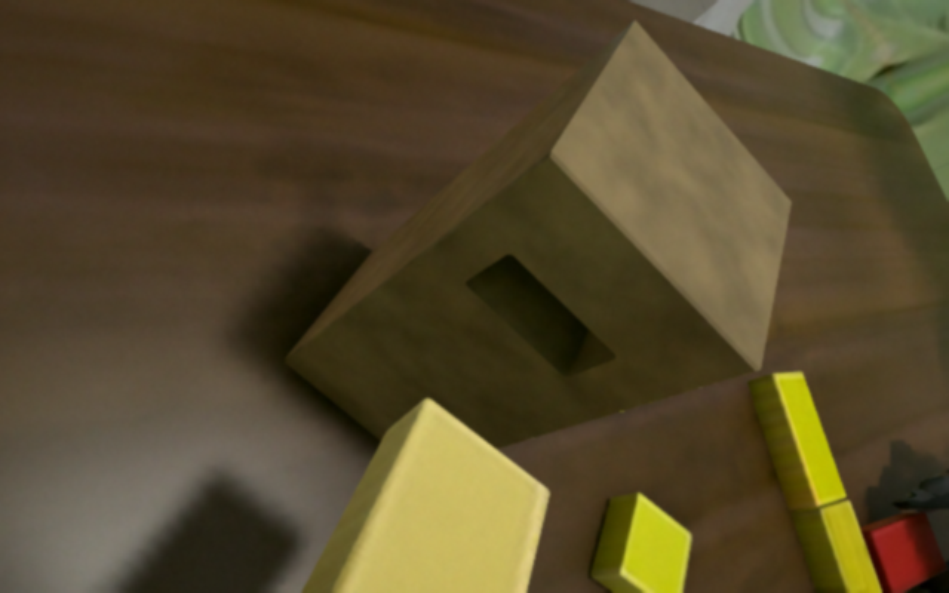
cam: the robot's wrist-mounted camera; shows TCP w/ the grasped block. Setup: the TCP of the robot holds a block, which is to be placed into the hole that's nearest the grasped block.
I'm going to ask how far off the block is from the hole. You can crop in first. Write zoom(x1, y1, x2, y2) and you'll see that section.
zoom(170, 113, 650, 593)
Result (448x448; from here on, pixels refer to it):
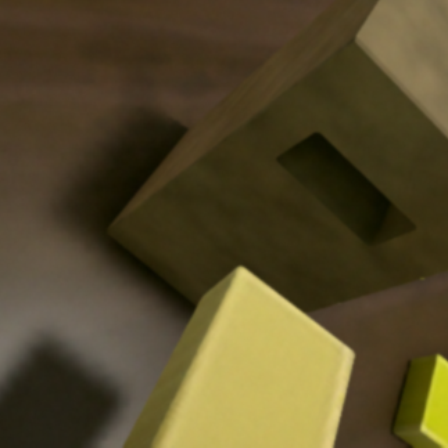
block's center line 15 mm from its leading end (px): (255, 385)
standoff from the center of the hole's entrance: 27.8 mm
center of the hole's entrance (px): (345, 193)
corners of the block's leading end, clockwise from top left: (202, 294), (241, 262), (357, 351), (312, 377)

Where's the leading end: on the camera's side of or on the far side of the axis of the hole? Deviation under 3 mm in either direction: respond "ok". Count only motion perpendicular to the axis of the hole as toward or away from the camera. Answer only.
far side

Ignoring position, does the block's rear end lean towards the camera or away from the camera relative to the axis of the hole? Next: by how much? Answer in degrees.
11.9° towards

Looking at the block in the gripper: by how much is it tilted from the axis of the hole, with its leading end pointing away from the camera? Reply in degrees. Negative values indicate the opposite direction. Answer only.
11.9
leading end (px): (278, 322)
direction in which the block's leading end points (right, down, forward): [0.28, -0.56, 0.78]

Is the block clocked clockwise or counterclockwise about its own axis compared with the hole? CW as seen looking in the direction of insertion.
counterclockwise

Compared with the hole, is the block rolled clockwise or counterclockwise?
counterclockwise
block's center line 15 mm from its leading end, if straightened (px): (245, 389)

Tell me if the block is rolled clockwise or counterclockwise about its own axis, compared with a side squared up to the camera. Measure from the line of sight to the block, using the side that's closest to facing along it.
clockwise
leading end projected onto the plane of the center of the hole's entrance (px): (329, 223)

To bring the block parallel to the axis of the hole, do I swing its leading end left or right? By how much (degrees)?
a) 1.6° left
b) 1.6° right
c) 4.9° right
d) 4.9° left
c

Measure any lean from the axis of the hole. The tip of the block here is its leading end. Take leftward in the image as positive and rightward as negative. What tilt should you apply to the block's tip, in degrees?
-4.9°
